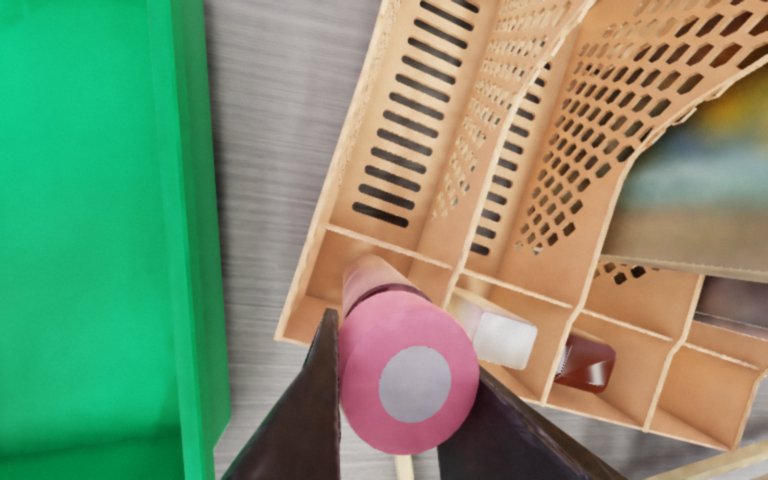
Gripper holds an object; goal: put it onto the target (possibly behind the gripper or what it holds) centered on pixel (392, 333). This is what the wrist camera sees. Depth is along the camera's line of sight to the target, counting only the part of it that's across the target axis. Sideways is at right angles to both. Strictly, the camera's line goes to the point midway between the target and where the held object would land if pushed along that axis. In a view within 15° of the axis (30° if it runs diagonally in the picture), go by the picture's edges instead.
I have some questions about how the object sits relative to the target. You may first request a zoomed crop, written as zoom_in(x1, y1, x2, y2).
zoom_in(310, 250, 490, 430)
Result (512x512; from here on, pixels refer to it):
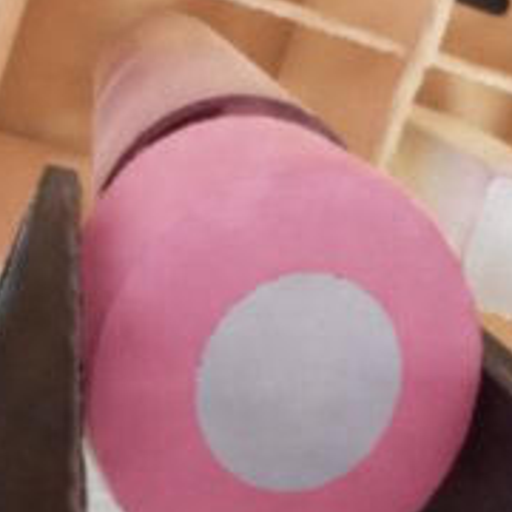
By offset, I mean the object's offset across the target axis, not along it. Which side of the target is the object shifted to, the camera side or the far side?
The far side, 2.2 mm.
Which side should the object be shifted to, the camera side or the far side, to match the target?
The camera side, 2.2 mm.
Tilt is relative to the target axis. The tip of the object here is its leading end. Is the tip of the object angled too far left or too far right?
Too far left
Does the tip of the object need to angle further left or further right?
Further right
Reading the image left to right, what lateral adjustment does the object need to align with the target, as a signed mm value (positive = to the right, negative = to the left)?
+2.1 mm
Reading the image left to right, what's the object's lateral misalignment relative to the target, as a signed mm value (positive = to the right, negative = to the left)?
-2.1 mm
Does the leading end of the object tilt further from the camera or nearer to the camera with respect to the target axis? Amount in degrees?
1 degree further
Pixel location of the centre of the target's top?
[235, 236]
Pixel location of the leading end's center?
[238, 281]
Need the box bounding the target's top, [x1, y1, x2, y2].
[89, 93, 373, 376]
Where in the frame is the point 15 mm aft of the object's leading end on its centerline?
[272, 334]
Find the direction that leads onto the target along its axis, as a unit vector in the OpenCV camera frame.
[-0.15, -0.05, 0.99]
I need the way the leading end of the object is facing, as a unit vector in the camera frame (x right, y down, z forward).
[-0.22, 0.00, 0.98]
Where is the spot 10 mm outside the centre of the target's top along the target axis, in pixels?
[250, 267]
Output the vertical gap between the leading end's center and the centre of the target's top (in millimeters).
7.8
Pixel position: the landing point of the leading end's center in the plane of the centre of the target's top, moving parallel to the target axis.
[228, 256]
